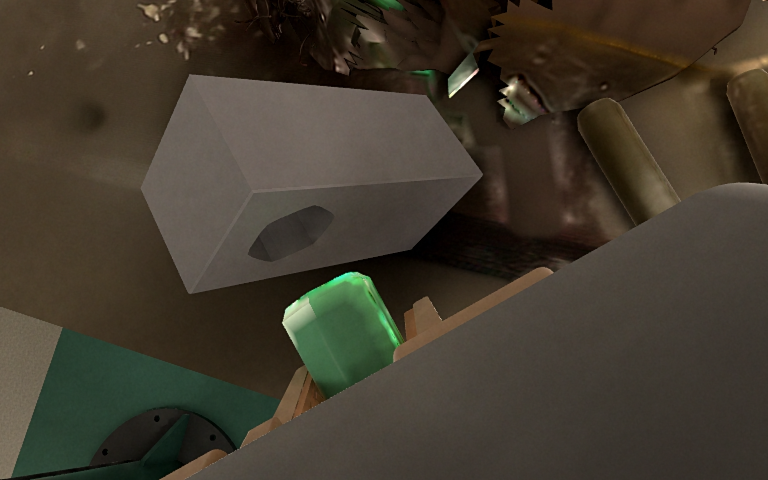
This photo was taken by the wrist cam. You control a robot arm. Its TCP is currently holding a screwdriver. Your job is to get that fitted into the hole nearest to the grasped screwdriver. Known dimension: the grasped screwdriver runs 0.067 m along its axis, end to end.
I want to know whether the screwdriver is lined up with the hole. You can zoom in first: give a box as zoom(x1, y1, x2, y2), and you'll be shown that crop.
zoom(180, 140, 460, 420)
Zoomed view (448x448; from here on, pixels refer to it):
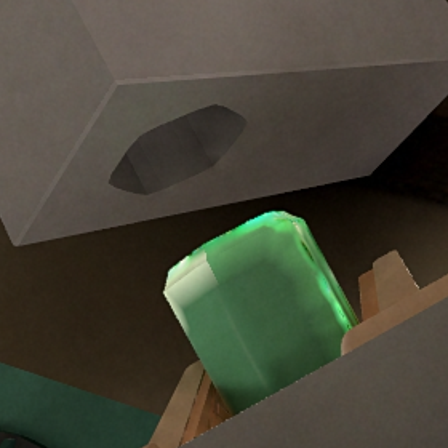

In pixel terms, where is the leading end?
(225, 235)

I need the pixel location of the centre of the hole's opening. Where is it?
(179, 151)

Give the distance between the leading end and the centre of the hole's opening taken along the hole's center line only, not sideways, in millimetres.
18.4 mm

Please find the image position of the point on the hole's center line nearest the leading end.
(229, 243)

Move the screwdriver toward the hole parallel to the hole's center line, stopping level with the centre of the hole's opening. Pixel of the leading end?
(174, 142)

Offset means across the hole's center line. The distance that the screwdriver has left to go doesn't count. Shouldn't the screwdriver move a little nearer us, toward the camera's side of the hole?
No

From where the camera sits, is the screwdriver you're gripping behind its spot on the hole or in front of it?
In front

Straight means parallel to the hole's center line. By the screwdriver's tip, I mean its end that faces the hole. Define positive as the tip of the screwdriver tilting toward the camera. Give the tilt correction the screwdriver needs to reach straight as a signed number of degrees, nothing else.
-11

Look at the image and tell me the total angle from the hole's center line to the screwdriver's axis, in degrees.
11°
